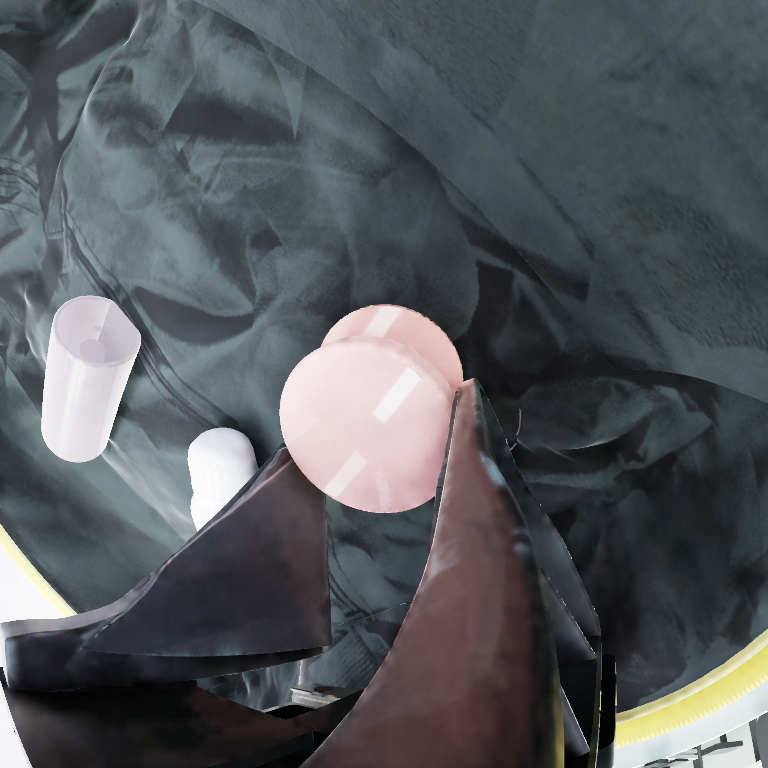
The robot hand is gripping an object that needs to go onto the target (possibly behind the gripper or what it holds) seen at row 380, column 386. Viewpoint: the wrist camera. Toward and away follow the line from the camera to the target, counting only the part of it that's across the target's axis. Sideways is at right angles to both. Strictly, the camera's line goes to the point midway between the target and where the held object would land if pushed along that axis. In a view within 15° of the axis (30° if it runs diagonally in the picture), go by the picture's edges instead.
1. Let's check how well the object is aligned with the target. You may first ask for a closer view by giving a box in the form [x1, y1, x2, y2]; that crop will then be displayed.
[240, 250, 570, 580]
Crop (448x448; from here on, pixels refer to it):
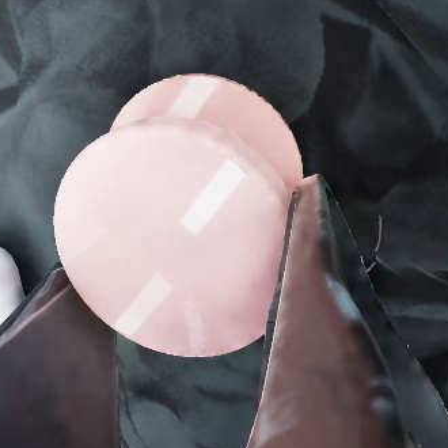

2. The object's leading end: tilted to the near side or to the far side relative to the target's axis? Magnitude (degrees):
far side, 0.9°

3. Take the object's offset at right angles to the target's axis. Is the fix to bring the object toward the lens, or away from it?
Toward the lens, 1 mm.

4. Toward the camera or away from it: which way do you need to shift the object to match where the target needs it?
Toward
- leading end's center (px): [177, 238]
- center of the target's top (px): [199, 176]
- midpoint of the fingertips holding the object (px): [168, 221]
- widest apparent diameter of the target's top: 205 px
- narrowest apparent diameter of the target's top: 183 px
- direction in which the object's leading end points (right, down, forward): [0.31, -0.34, 0.89]
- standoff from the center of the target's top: 30 mm
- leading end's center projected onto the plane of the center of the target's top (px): [207, 185]
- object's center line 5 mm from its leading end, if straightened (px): [171, 249]
